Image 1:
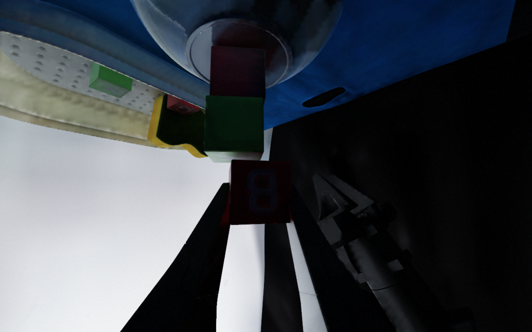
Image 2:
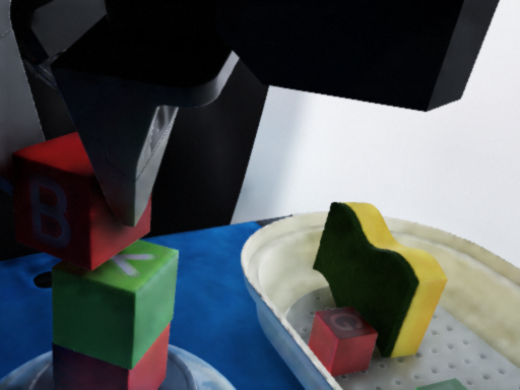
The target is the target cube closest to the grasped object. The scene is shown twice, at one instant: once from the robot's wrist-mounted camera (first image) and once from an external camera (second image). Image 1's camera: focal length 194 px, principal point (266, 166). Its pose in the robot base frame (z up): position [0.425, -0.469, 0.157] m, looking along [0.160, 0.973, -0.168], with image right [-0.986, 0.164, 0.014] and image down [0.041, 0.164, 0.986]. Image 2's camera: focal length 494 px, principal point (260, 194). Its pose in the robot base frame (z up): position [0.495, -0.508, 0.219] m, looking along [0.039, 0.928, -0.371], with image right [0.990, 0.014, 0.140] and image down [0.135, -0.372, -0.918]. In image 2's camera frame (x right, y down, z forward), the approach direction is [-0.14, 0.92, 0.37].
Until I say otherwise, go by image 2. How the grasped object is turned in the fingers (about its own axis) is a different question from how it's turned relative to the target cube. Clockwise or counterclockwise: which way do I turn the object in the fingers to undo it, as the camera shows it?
counterclockwise
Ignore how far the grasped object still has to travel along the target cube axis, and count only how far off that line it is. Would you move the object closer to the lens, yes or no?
Yes
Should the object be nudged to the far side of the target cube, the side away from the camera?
No
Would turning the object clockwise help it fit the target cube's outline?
No.
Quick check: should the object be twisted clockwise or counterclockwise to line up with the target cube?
counterclockwise
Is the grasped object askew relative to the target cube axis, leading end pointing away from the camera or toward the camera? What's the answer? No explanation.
Away
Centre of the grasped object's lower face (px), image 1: (256, 166)
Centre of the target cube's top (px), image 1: (235, 158)
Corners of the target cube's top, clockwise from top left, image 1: (202, 151), (264, 152), (259, 163), (212, 163)
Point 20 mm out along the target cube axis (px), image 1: (235, 194)
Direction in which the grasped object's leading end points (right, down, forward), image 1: [-0.02, -0.98, 0.21]
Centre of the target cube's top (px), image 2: (119, 257)
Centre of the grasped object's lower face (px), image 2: (86, 236)
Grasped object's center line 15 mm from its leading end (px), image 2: (85, 195)
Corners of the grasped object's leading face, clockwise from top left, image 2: (14, 242), (82, 208), (150, 232), (91, 272)
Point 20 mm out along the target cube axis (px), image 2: (121, 201)
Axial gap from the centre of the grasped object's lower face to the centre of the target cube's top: 5 mm
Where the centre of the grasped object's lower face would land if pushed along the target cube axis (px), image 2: (86, 249)
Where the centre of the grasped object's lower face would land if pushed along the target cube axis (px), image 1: (256, 158)
